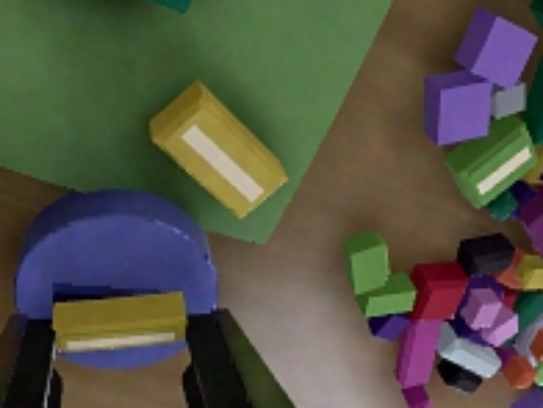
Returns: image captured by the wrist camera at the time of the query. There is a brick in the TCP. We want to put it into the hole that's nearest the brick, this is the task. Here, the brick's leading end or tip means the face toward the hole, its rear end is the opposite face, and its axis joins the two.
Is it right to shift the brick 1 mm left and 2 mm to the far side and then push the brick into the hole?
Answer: No. Twist the brick 11.8° clockwise, as seen from its rear end. Then make that move, and guide it straight in.
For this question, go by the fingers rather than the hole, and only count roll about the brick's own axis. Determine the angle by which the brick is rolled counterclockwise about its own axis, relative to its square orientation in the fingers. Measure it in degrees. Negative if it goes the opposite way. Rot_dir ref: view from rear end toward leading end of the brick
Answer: 5.1
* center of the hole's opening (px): (116, 300)
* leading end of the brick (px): (119, 309)
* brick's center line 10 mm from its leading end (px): (120, 336)
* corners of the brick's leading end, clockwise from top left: (54, 303), (182, 291), (183, 314), (59, 326)
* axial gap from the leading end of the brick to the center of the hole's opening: 6 mm
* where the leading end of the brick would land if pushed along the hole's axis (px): (118, 294)
